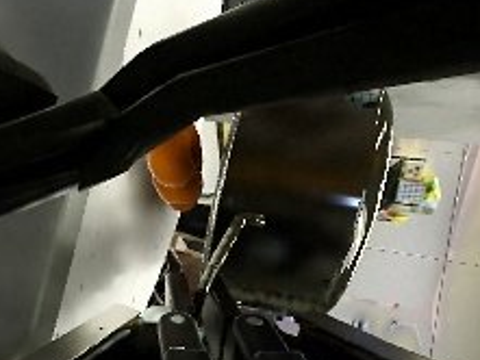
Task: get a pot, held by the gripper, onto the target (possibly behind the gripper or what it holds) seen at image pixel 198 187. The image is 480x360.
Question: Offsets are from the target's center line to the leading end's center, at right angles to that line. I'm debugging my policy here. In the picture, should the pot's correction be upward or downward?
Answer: Downward

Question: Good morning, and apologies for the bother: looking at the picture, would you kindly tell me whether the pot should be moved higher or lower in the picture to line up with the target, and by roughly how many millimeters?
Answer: Lower, by 2 mm

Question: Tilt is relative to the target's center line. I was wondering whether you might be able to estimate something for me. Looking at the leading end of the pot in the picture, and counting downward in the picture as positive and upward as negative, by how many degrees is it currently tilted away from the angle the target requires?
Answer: -3°

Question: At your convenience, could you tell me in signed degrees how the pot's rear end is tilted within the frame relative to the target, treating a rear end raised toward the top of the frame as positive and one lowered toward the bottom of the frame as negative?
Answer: -3°
